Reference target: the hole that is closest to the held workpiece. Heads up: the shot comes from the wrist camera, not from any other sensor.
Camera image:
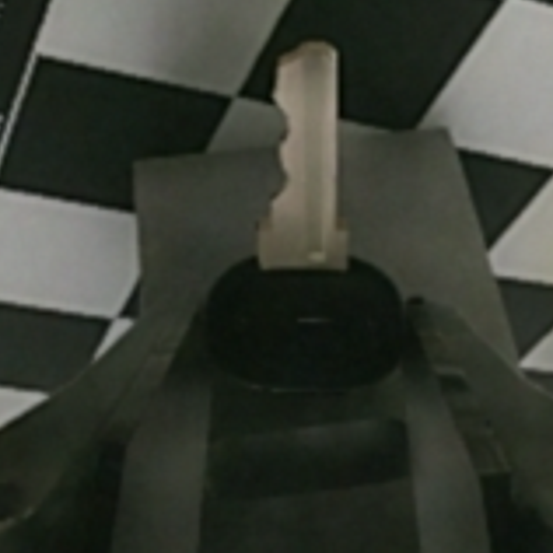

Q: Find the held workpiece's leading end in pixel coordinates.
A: [306, 382]
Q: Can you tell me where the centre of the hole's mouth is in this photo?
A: [309, 459]
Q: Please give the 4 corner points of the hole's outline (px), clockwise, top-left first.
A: [198, 440], [409, 413], [422, 476], [205, 505]
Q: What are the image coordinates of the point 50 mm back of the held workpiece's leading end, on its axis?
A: [301, 143]
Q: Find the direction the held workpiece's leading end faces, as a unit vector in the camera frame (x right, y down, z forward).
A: [0.02, 0.71, 0.71]
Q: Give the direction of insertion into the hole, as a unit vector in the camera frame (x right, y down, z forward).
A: [0.02, 0.69, 0.73]
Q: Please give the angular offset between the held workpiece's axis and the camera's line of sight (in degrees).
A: 31.2°
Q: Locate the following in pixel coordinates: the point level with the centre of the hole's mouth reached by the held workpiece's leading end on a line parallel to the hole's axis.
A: [306, 412]
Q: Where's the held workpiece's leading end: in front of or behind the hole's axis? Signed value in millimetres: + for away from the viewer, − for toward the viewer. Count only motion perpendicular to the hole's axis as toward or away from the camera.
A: 8
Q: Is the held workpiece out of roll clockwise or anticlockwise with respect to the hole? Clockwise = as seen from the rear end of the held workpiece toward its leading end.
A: clockwise
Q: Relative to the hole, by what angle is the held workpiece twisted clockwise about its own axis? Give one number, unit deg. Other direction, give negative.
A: 9.8
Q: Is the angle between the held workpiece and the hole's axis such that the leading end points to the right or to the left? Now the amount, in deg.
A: 0.0°
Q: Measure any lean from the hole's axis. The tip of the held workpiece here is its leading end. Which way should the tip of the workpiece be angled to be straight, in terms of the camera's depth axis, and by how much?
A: Away from the camera, 1.7°
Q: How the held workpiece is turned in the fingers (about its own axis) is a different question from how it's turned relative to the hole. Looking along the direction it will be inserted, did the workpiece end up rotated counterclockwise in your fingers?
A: No
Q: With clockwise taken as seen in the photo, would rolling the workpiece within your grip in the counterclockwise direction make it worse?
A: No
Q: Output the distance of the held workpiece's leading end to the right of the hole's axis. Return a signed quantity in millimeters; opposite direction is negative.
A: 0
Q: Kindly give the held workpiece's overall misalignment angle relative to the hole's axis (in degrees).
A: 1.7°
